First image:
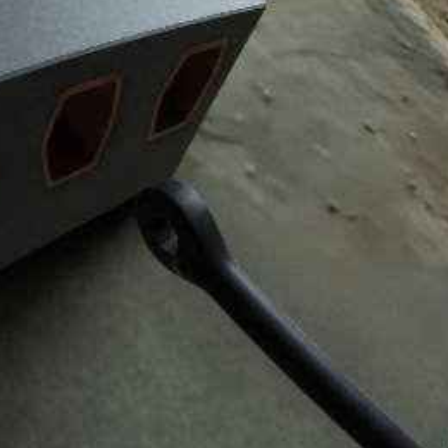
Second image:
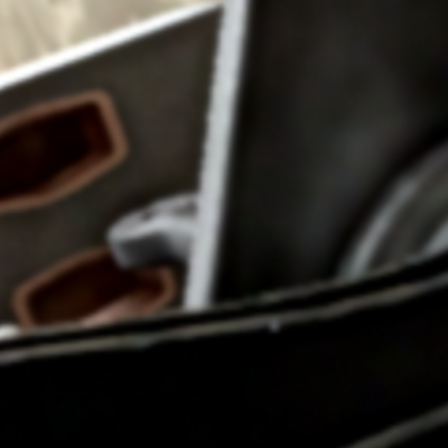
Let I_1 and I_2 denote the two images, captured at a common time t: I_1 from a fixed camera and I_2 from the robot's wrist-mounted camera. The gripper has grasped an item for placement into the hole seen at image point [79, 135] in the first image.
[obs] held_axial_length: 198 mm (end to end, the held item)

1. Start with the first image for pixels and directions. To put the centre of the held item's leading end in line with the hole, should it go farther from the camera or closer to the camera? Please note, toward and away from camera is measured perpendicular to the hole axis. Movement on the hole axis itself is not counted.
Closer

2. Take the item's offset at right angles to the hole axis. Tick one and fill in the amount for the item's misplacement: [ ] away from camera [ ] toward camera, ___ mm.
Away from camera, 13 mm
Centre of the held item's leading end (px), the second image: x=152, y=225
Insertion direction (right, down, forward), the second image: [-0.44, 0.03, 0.90]
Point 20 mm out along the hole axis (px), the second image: x=138, y=308
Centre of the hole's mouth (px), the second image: x=96, y=296
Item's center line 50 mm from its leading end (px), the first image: x=329, y=388
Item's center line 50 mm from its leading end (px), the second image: x=271, y=244

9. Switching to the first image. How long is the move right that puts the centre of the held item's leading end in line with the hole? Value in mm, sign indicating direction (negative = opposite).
-4
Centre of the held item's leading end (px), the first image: x=145, y=192

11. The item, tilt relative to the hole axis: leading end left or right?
Left

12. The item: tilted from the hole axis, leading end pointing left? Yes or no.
Yes
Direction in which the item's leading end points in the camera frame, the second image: [-0.38, 0.03, 0.92]

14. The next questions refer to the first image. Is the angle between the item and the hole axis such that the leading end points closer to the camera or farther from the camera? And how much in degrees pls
Farther, 2°

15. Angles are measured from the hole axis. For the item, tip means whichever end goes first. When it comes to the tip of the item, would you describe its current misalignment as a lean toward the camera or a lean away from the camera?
Away
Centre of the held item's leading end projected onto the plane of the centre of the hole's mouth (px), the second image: x=127, y=222
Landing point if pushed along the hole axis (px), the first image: x=112, y=148
